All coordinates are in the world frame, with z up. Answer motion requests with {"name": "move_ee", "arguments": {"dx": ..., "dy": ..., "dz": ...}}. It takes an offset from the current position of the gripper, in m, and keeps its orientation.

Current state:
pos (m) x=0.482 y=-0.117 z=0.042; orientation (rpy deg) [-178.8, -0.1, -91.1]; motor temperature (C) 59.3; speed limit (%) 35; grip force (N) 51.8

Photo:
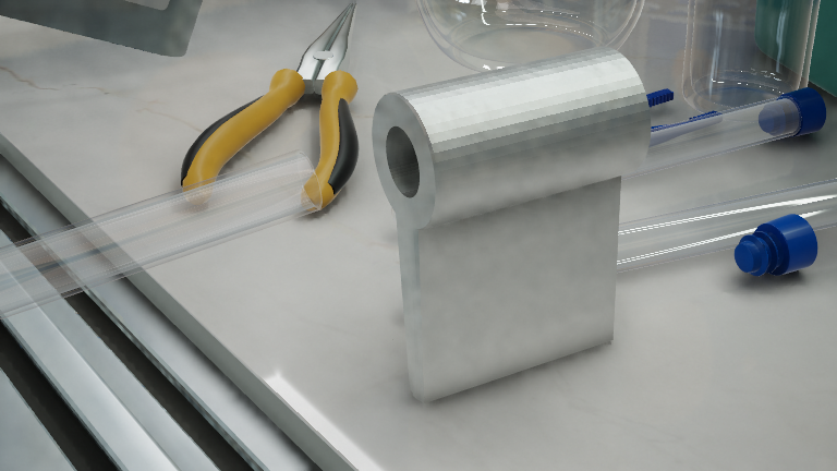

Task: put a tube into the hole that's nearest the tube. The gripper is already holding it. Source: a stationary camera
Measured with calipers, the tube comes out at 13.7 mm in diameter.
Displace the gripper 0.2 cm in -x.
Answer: {"name": "move_ee", "arguments": {"dx": -0.002, "dy": 0.000, "dz": 0.000}}
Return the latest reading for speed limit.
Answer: 35%
